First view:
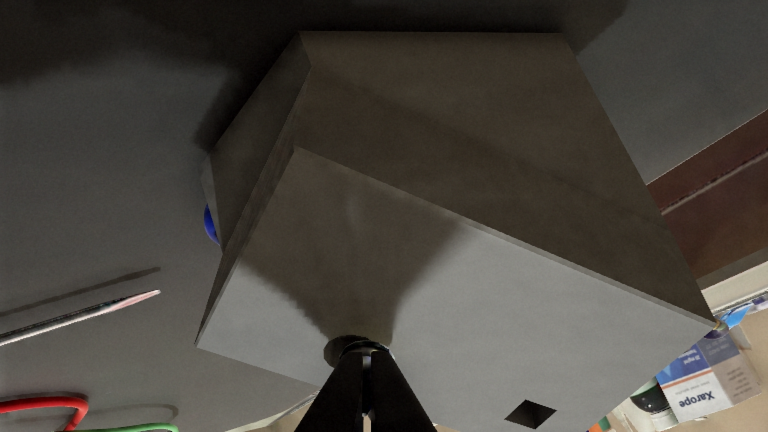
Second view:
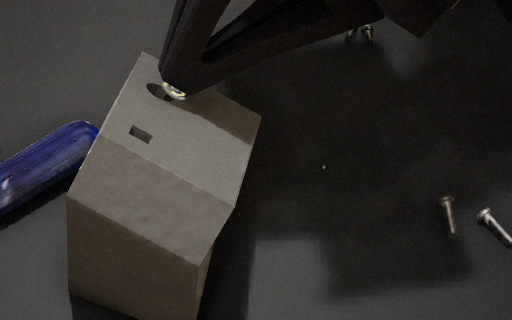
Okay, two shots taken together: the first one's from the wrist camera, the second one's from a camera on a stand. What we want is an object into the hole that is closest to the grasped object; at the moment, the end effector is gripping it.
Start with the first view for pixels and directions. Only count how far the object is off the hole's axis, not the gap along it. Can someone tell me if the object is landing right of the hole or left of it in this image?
It's landing right of it.

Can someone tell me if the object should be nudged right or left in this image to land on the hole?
It should be nudged left.

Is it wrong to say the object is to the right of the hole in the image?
No

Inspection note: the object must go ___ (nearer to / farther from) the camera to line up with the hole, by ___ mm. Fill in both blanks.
Farther from, 3 mm

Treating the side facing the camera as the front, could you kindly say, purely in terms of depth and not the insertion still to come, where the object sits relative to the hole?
In front of it
